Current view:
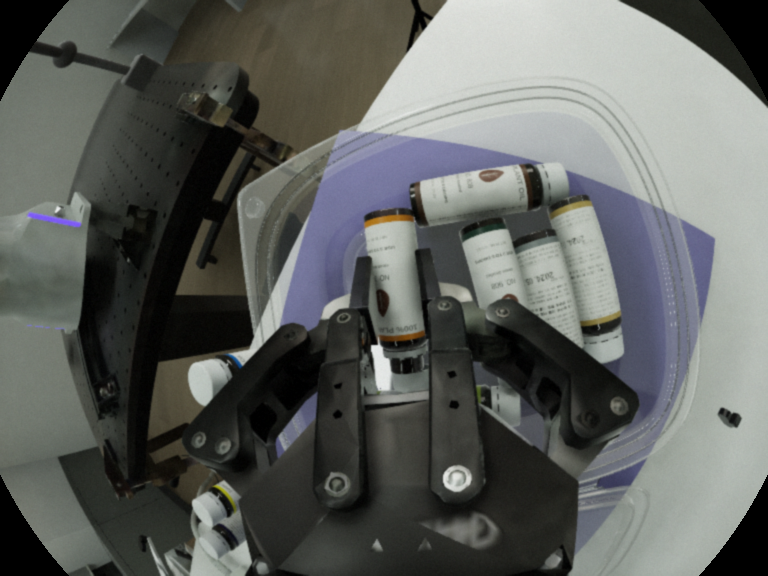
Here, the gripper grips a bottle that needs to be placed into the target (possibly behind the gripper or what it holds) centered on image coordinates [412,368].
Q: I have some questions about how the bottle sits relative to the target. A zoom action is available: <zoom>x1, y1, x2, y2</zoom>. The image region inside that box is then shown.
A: <zoom>330, 240, 520, 430</zoom>
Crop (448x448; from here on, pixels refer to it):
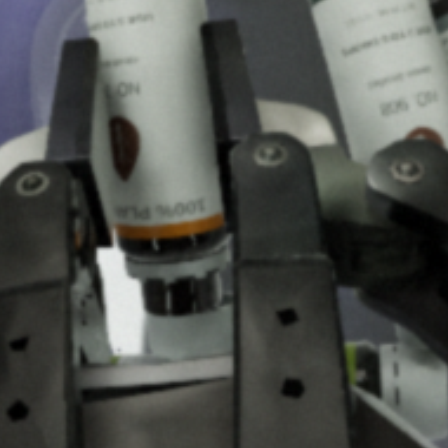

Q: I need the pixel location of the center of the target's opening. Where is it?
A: (194, 302)

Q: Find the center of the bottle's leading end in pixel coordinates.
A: (182, 304)

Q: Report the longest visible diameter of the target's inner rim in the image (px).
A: 82

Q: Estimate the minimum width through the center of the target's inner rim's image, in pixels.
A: 18

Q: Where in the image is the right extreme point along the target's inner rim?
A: (235, 297)

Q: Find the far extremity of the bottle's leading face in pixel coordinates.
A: (181, 292)

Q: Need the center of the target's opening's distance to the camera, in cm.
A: 15.2 cm

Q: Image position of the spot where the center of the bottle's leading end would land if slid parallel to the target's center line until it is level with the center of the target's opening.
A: (183, 309)

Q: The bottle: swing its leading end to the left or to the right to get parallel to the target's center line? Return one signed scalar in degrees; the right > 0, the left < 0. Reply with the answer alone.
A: 0

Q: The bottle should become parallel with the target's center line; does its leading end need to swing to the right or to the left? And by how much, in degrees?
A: 0 deg

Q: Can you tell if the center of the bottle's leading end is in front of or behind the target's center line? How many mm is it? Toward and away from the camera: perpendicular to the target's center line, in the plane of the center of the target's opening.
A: Hard to tell from this view: somewhere between 7.0 mm in front and 3.0 mm behind. I'd look again from closer, or from another side.

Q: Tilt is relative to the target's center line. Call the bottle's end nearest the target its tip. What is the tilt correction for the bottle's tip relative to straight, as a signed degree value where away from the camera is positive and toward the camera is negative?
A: -6°

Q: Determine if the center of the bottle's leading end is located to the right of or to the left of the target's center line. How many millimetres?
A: 2.6 mm left
